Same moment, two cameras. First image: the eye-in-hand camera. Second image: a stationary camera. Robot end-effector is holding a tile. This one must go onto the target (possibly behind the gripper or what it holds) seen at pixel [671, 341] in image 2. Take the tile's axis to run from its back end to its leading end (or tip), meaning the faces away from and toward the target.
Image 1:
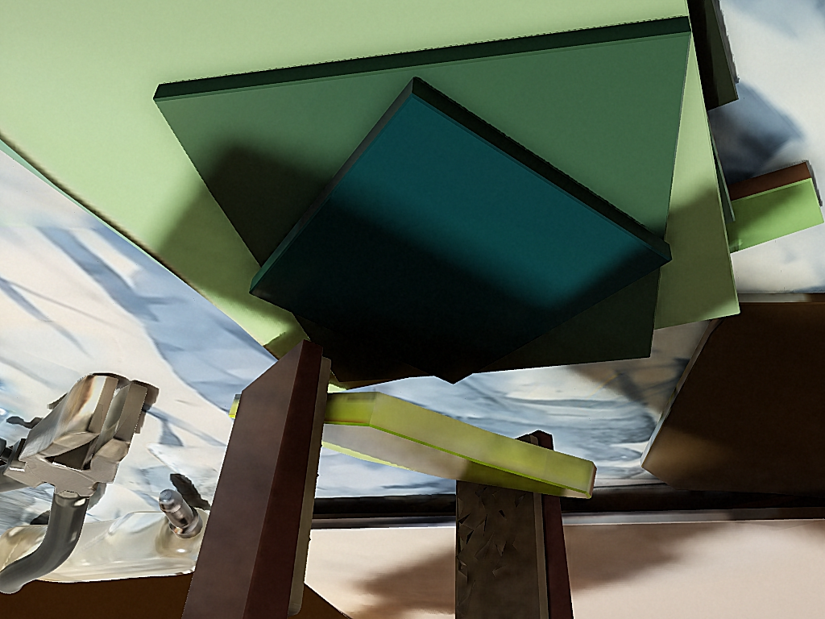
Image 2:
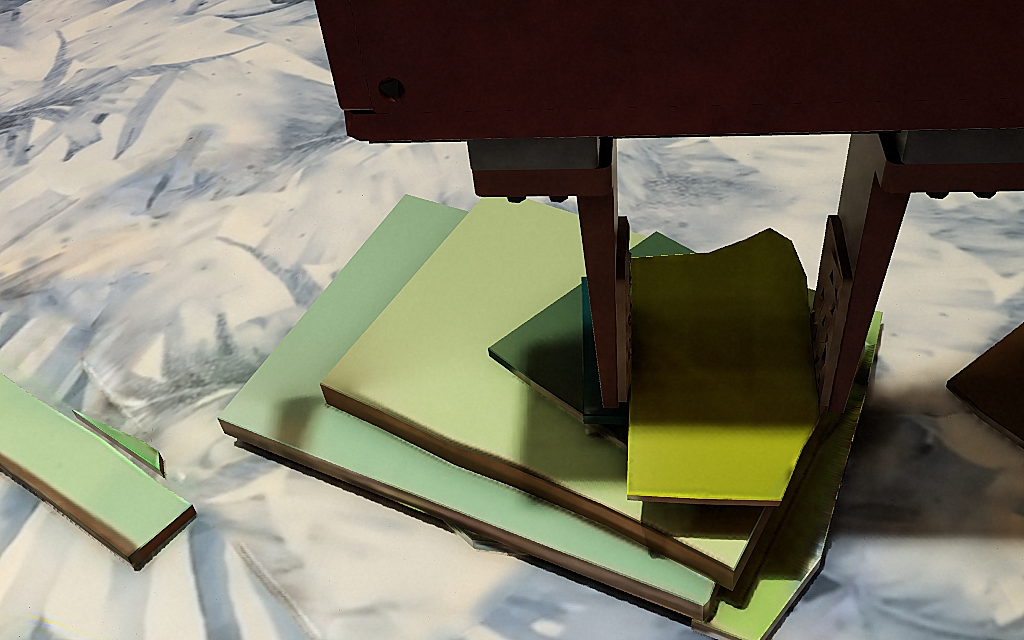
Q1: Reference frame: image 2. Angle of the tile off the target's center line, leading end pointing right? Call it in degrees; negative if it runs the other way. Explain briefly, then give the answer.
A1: Leading end at [720, 362]
10 mm back along its center line: [722, 345]
If it were straight, that would be at [721, 332]
The difference has a component of 1.4 px right
At about 4.42 px/mm, that's 1.4 / 4.42 = 0.3 mm
Its back end leans asin(0.3 / 10) = 2° that way, so its leading end points left
Final answer: -2
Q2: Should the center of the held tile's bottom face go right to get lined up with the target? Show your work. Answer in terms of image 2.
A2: Leading end at [720, 362], target at [671, 341]
Gap along the axis ≈ 16.0 mm
Pushed straight on, it lands at [717, 406]
Its miss has a component of 48.3 px right
Scale that way ≈ 3.91 px/mm
Offset = 48.3 / 3.91 = 12.4 mm
Final answer: no
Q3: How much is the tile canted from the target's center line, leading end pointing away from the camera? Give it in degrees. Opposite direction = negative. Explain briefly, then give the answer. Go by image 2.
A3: If it were straight, the tile would be seen about 44° from end-on
It's seen about 24° from end-on
Its back end leans 44 - 24 = 20° towards the camera, so its leading end points away from the camera
Final answer: 20
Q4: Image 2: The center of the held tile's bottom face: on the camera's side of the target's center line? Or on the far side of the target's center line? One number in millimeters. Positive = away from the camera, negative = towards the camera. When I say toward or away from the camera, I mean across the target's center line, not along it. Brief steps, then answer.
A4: Image 2: leading end at [720, 362], target at [671, 341]
Image 1: leading end at [404, 429], target at [438, 277]
Let g be the gap along the axis, d the offset away from image 2's camera, and s the offset to the right in image 2
s ≈ 12.3 mm
In image 2 it looks -5.0 mm out along the axis: 0.71 g + 0.7 d - 0.02 s = -5.0
In image 1 it looks 28.2 mm out along the axis: 0.8 g - 0.47 d + 0.38 s = 28.2
Solving: g = 15.9 mm, d = -22.9 mm
Final answer: -22.9
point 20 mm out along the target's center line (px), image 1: [432, 382]
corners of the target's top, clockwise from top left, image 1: [413, 93], [677, 261], [455, 386], [229, 291]
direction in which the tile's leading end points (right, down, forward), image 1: [0.26, -0.93, 0.28]
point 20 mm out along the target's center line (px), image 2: [671, 285]
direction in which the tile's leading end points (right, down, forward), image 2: [0.12, 0.43, 0.89]
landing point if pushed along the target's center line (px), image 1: [410, 354]
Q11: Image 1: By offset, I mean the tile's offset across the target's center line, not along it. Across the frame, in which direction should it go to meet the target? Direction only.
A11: right
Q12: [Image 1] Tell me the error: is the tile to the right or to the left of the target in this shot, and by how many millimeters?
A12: To the left, 4.1 millimeters
